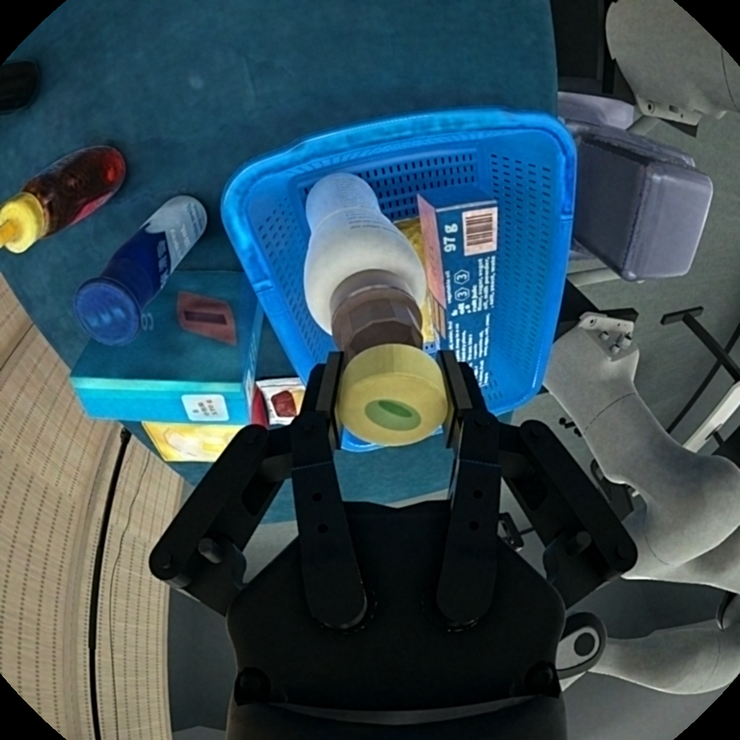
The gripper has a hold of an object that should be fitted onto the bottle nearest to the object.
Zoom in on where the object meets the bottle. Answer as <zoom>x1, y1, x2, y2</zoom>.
<zoom>310, 290, 460, 440</zoom>
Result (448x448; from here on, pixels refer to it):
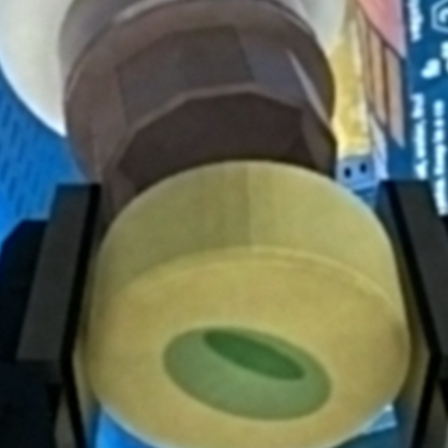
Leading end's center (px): (245, 274)
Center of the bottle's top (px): (222, 183)
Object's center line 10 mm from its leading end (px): (247, 328)
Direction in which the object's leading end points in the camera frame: [0.02, -0.67, 0.75]
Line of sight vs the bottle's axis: 43 deg
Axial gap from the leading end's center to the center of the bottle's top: 12.6 mm
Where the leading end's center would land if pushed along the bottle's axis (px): (227, 211)

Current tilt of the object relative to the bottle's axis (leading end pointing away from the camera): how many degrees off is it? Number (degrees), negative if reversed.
5

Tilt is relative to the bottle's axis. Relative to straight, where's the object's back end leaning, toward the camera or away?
It's leaning toward the camera.

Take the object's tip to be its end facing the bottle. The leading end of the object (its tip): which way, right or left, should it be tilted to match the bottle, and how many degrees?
Left, 9°

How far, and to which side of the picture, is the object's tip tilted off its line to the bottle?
9° to the right

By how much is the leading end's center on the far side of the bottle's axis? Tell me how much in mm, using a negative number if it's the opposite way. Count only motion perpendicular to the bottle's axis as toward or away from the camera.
5.7

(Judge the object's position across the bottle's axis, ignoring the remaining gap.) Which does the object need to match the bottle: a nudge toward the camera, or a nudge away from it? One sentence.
It needs a nudge toward the camera.
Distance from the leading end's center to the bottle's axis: 5.8 mm
